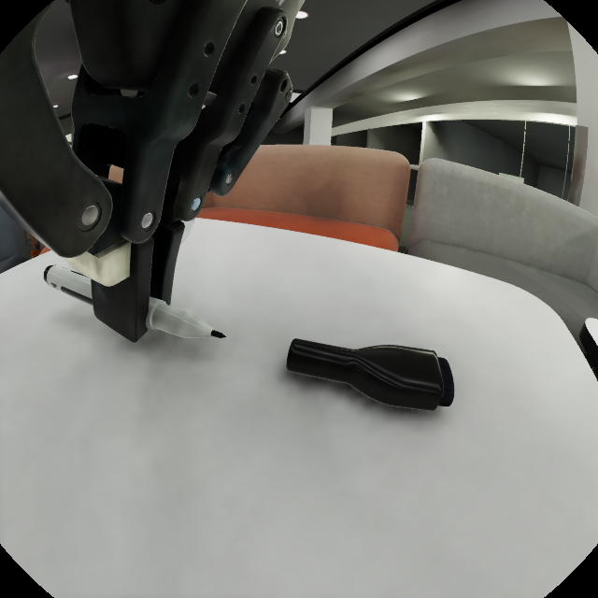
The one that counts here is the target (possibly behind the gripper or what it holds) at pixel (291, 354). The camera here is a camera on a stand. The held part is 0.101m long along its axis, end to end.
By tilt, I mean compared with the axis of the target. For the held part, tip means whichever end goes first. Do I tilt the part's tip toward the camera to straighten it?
Yes.

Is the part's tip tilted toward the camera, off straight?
No.

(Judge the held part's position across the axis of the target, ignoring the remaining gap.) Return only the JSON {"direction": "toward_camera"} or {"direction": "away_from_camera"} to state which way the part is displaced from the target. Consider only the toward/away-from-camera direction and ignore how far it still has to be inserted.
{"direction": "toward_camera"}

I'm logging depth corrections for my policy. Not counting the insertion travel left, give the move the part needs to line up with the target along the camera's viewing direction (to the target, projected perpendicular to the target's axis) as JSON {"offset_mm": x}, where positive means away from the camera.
{"offset_mm": 3}

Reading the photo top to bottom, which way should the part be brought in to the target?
Toward the bottom

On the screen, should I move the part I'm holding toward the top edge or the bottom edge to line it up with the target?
bottom

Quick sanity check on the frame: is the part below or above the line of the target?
Above

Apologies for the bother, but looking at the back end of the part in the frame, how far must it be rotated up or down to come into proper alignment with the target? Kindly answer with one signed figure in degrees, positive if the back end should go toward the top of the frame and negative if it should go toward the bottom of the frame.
-2°

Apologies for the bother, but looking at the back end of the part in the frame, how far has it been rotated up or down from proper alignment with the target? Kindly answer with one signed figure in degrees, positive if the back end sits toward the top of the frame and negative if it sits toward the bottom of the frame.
+2°
